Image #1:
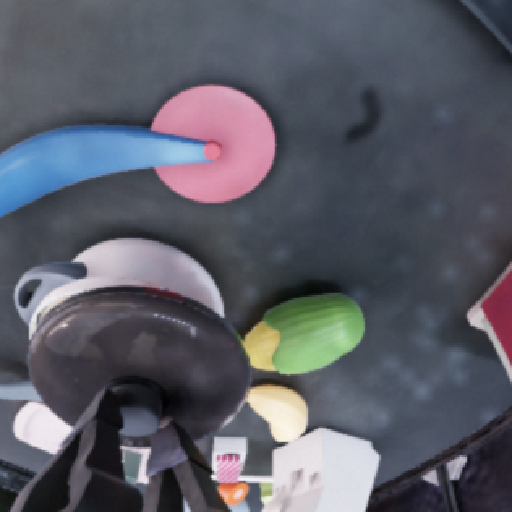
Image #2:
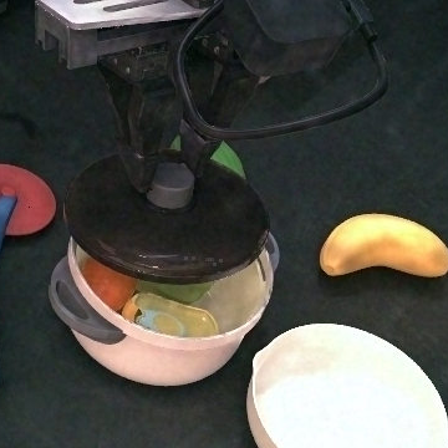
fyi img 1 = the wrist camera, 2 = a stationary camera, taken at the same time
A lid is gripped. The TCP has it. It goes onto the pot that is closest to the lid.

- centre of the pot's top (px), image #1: [125, 365]
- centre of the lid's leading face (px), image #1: [138, 377]
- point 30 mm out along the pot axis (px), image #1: [114, 410]
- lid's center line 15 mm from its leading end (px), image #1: [135, 399]
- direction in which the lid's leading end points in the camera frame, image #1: [0.03, -0.45, 0.89]
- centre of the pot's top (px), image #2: [173, 256]
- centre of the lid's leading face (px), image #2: [166, 218]
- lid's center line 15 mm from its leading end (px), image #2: [169, 197]
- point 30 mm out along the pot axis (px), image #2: [187, 220]
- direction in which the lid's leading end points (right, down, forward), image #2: [-0.11, 0.79, 0.60]
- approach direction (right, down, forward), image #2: [-0.24, 0.69, 0.69]
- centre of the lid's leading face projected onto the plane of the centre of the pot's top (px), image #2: [159, 236]
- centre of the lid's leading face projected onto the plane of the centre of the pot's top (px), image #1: [142, 354]

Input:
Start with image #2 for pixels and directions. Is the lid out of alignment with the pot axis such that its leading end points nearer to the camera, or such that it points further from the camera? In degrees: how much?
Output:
5.6° nearer

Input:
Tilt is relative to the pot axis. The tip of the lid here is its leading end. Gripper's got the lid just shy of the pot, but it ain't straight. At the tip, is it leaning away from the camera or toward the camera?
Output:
Toward

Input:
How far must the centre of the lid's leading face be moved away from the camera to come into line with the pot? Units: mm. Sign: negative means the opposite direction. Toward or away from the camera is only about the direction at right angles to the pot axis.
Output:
-11.2

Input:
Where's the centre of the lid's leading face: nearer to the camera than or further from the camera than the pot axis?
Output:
further

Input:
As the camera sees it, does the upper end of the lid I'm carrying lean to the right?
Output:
No

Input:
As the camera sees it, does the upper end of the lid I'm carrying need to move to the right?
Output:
Yes
